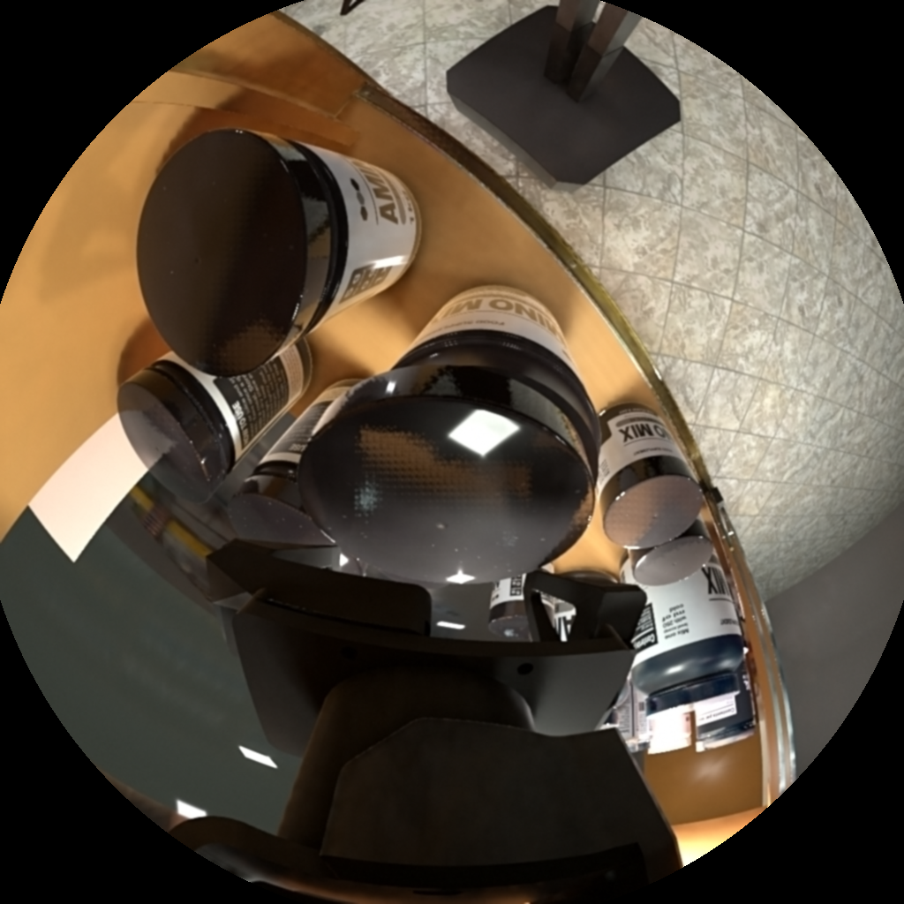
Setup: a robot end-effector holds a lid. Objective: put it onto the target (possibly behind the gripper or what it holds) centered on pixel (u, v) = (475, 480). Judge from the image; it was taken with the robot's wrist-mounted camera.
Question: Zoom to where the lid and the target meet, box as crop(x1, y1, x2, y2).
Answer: crop(140, 150, 630, 640)
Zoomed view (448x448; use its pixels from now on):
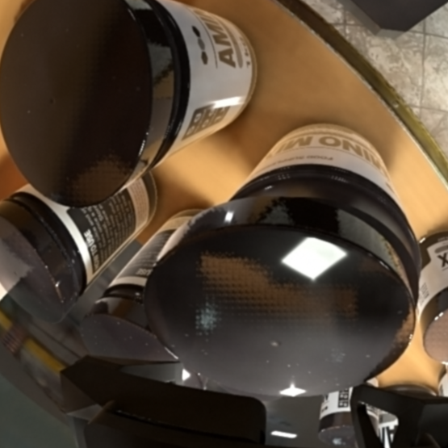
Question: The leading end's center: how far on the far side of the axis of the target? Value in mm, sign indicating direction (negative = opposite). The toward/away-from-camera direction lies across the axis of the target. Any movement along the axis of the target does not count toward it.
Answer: -0.8
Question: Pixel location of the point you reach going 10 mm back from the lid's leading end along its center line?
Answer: (277,326)
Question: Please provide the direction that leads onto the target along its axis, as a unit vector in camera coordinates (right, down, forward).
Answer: [0.17, -0.61, 0.77]
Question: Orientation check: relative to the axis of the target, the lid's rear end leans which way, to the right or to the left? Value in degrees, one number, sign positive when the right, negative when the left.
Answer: 6
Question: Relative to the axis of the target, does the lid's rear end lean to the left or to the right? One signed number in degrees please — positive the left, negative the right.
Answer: -6
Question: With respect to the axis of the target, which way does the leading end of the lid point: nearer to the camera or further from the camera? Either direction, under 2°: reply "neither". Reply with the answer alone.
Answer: Nearer
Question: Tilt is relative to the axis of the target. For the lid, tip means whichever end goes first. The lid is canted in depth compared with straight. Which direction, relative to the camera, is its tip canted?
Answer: Toward the camera
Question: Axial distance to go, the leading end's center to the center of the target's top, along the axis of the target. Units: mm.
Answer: 10.2 mm
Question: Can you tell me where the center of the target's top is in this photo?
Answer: (306,302)
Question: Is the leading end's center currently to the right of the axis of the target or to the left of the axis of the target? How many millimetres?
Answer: 12.4 mm left
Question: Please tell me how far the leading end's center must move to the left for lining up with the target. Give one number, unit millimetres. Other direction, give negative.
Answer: -12.4
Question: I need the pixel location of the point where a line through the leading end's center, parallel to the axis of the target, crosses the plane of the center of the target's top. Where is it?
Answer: (283,295)
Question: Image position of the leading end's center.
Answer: (279,309)
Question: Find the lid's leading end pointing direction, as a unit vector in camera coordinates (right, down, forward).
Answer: [0.07, -0.69, 0.72]
